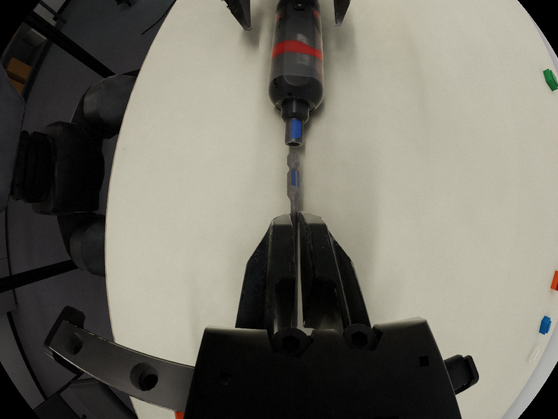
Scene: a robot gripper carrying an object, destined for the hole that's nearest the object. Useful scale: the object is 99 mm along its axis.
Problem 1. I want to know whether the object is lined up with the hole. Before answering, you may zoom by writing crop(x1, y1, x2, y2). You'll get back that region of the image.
crop(230, 120, 330, 220)
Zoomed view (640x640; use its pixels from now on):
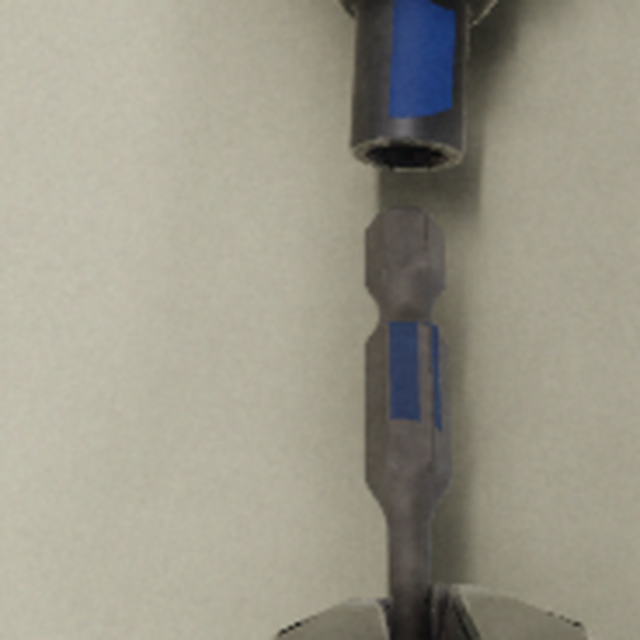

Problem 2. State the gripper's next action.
Tilt the object's back end 3.2° left and 22.2° to the far side, pivoting on its leading end. Shift the object 0.6 mm to the far side. Then slide it straight in.
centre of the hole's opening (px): (406,156)
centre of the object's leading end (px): (404,222)
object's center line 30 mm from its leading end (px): (409,535)
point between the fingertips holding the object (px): (409,622)
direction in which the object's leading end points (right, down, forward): [0.02, -0.93, 0.37]
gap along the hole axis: 6.3 mm
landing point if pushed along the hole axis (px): (407,154)
